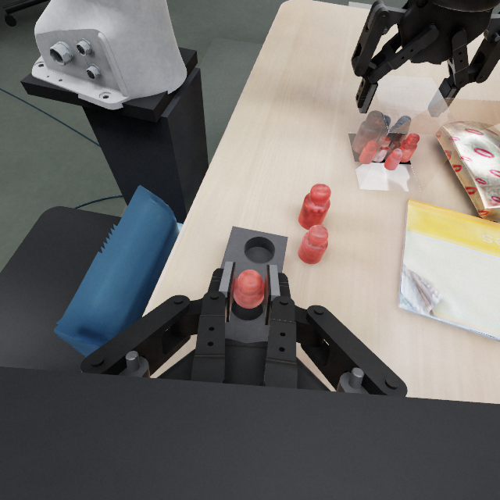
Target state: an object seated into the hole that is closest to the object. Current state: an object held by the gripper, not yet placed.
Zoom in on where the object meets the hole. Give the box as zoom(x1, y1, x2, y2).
zoom(200, 250, 300, 350)
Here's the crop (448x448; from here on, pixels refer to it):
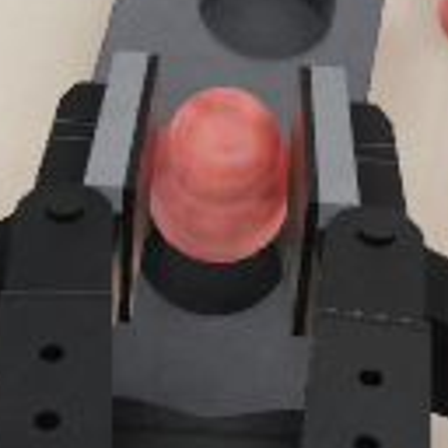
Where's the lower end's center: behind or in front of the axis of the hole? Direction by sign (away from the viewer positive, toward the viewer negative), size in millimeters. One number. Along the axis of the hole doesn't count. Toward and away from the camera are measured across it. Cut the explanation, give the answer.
-3
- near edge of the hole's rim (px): (204, 315)
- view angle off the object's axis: 18°
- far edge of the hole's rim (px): (221, 168)
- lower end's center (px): (218, 195)
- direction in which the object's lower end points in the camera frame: [-0.03, 0.44, 0.90]
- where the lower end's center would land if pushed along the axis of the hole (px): (211, 255)
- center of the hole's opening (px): (213, 239)
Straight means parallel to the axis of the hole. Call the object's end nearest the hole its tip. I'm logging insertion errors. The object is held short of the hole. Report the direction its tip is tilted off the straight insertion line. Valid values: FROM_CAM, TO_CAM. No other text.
FROM_CAM
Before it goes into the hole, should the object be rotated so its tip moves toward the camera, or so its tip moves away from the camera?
It should be rotated so its tip moves toward the camera.
